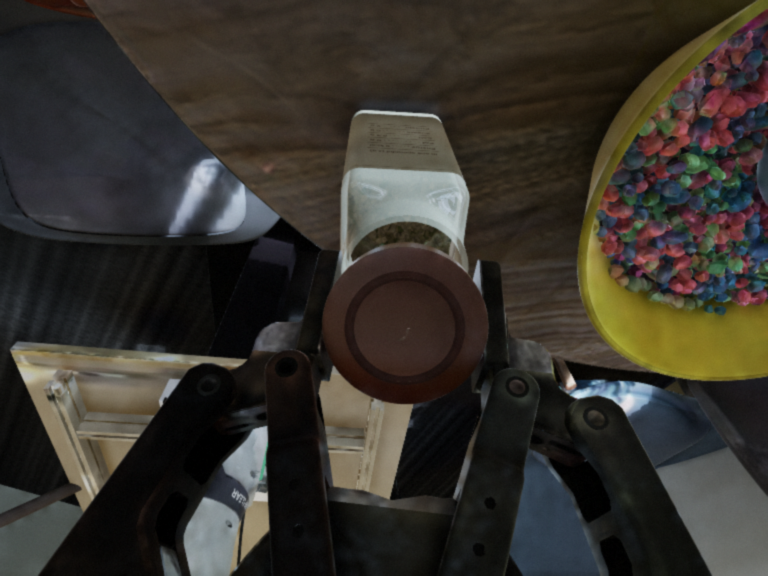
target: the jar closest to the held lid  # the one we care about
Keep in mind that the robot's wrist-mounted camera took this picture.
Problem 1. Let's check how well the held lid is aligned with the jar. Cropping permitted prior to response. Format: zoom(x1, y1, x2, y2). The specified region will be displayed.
zoom(340, 160, 600, 420)
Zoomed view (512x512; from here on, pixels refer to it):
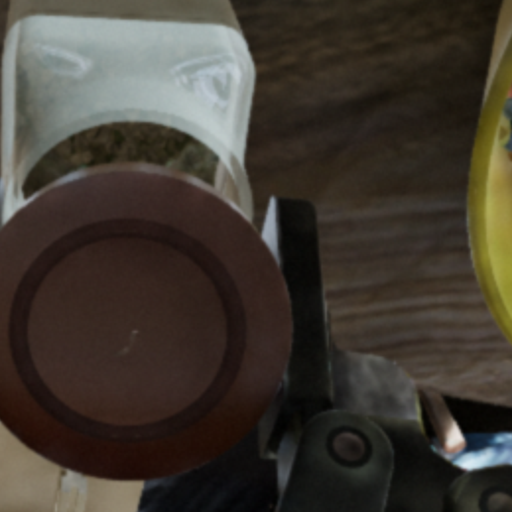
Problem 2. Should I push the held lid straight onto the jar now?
Not yet. Tilt the held lid's tail end 2.2° right and 23.2° farther from the camera, pivoting on its leading end. Shift the held lid 1 mm right and 8 mm closer to the camera. Then slide it straight on.
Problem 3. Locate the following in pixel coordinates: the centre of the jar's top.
(127, 221)
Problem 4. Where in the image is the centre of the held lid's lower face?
(127, 308)
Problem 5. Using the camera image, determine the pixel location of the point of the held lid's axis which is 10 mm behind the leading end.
(126, 329)
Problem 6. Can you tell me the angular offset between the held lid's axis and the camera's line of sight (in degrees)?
16.5°
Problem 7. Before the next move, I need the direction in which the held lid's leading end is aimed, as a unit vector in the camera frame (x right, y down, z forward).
[0.06, -0.22, 0.97]
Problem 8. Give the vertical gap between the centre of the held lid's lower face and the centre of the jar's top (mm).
11 mm
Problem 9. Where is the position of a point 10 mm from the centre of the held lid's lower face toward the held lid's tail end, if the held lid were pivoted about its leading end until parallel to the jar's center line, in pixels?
(131, 354)
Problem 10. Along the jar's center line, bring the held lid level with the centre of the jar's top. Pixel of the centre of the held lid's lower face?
(124, 263)
